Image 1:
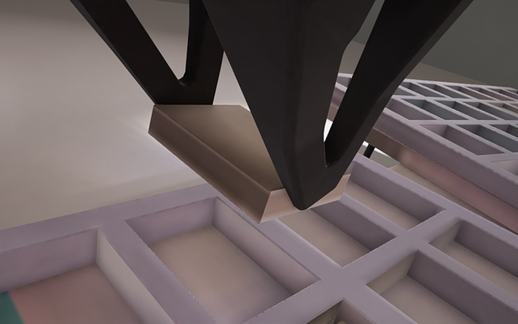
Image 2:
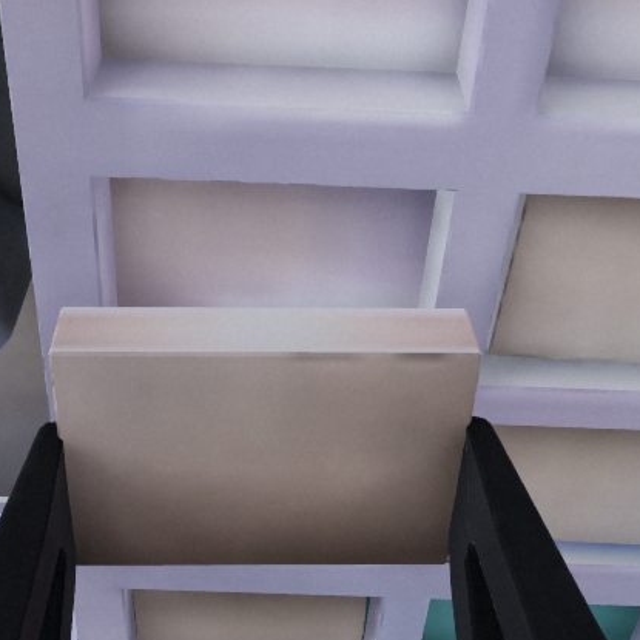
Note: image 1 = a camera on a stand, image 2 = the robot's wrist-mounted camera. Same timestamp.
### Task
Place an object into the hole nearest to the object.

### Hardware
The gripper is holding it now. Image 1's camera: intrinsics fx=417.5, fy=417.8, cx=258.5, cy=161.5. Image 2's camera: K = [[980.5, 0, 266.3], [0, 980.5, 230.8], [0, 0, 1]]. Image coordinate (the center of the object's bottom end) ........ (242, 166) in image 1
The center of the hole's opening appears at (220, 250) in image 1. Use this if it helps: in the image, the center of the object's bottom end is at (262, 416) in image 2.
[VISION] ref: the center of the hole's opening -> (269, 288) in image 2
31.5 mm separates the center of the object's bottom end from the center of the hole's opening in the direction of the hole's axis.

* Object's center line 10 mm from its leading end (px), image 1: (251, 137)
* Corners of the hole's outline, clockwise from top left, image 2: (91, 176), (457, 191), (423, 384), (106, 372)
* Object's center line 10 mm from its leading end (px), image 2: (263, 468)
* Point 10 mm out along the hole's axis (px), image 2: (268, 327)
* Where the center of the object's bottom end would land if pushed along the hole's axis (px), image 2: (266, 276)
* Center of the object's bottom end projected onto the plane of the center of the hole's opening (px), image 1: (224, 247)
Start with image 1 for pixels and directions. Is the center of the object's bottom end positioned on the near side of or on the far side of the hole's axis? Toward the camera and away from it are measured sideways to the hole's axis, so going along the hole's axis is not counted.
Far side
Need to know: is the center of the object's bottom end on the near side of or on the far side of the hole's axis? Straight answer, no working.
Far side
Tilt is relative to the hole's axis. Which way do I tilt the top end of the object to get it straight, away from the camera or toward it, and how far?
Toward the camera, 2 degrees
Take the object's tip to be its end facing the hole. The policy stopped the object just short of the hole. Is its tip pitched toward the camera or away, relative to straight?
Its tip is pitched toward the camera.
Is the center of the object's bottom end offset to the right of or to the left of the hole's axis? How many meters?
0.0012 m right
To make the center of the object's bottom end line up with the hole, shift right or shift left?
Left
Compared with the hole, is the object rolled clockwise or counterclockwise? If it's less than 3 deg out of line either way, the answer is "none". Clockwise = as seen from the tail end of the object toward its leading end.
none
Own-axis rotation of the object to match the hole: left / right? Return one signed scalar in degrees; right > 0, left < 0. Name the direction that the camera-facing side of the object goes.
-1
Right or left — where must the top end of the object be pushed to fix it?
It must be pushed to the left.
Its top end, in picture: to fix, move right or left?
left
